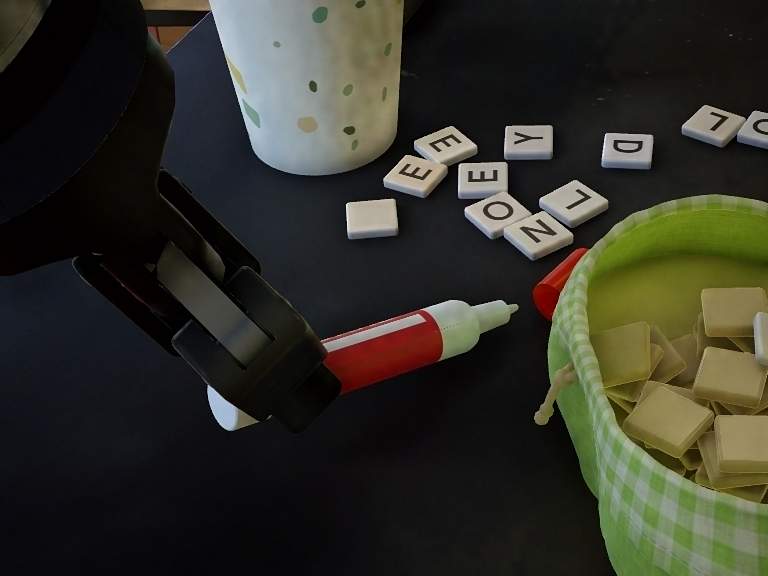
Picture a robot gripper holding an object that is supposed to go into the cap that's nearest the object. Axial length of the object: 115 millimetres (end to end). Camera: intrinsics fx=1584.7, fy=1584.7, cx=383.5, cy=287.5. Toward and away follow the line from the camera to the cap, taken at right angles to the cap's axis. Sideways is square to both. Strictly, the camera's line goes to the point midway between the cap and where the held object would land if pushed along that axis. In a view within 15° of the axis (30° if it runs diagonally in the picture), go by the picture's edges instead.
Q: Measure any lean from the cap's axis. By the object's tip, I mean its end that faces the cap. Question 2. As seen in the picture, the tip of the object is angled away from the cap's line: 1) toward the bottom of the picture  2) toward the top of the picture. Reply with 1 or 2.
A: 1

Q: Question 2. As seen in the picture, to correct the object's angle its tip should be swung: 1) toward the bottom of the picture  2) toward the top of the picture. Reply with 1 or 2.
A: 2

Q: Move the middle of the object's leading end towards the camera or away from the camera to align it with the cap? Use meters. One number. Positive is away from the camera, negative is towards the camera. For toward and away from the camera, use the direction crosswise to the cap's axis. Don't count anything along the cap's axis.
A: -0.007

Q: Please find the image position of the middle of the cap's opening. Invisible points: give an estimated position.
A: [551, 304]

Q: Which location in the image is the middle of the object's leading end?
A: [517, 306]

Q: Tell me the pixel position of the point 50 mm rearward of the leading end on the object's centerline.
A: [396, 346]

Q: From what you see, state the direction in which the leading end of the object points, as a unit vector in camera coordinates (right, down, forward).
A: [0.82, -0.24, 0.52]

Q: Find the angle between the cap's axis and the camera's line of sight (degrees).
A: 54°

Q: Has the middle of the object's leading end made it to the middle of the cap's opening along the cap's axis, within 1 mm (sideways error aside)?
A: no

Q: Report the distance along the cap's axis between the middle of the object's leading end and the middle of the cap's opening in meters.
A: 0.007 m

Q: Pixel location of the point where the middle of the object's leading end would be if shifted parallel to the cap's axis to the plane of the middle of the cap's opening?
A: [530, 296]

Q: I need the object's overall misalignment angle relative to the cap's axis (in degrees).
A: 16°
